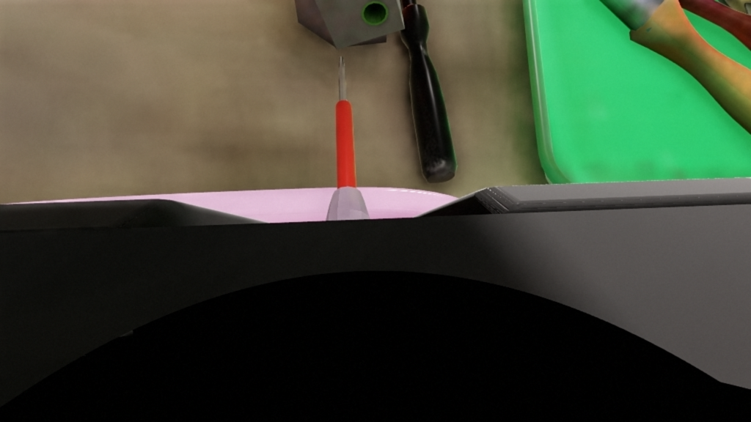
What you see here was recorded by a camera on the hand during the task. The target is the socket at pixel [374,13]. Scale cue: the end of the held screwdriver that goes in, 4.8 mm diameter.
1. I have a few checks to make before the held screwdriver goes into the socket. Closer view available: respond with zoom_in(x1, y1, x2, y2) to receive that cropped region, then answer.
zoom_in(280, 0, 430, 150)
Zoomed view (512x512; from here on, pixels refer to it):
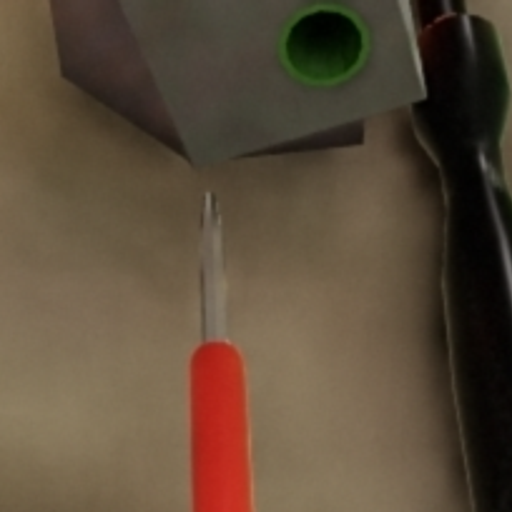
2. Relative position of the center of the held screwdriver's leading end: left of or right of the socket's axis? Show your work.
Leading end at (209, 196), socket at (324, 45)
Gap along the axis ≈ 16.8 mm
Pushed straight in, it lands at (202, 82)
Its miss has a component of 124.3 px left
Scale that way ≈ 10.47 px/mm
Offset = 124.3 / 10.47 = 11.9 mm
So: left
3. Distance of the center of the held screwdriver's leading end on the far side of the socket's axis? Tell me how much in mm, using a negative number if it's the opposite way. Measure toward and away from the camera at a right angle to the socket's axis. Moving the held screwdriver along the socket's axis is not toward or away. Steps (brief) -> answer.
Leading end at (209, 196), socket at (324, 45)
Gap along the axis ≈ 16.8 mm
Pushed straight in, it lands at (202, 82)
Its miss has a component of 24.9 px away from the camera
Scale that way ≈ 9.28 px/mm
Offset = 24.9 / 9.28 = 2.7 mm
So: 2.7
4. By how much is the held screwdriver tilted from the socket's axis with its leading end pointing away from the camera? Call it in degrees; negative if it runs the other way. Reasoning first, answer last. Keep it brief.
Leading end at (209, 196)
30 mm back along its center line: (219, 429)
If it were straight, that would be at (225, 439)
The difference has a component of 10.3 px towards the camera
At about 8.74 px/mm, that's 10.3 / 8.74 = 1.2 mm
Its rear end leans asin(1.2 / 30) = 2° that way, so its leading end points away from the camera
So: 2
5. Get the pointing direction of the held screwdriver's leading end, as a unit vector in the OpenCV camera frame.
[-0.07, -0.81, 0.58]
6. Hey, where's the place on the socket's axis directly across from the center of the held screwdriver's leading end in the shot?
(339, 159)
